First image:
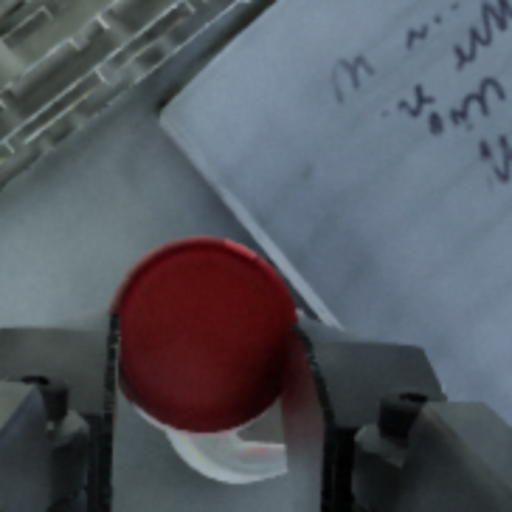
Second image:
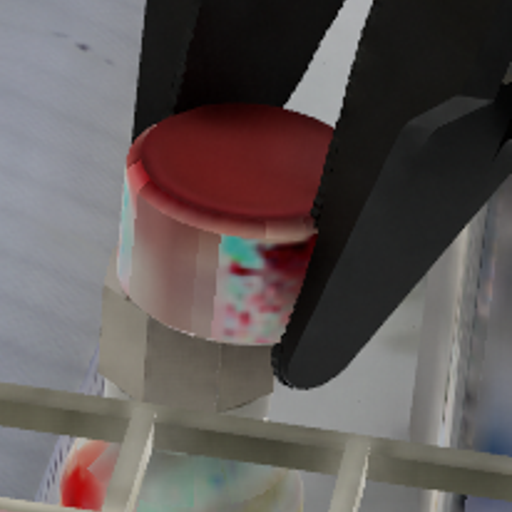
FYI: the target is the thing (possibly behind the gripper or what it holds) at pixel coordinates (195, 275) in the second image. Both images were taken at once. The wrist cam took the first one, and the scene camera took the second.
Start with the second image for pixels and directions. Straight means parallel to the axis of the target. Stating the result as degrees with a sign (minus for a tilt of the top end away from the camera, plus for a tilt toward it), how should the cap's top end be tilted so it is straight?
-2°

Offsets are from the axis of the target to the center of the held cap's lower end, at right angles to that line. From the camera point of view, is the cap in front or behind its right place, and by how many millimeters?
In front, 9 mm

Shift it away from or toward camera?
Away

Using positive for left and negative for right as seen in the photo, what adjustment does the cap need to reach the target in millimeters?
+4 mm

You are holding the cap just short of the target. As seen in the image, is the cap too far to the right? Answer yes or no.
Yes

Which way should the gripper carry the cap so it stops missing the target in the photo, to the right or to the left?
It should carry it to the left.
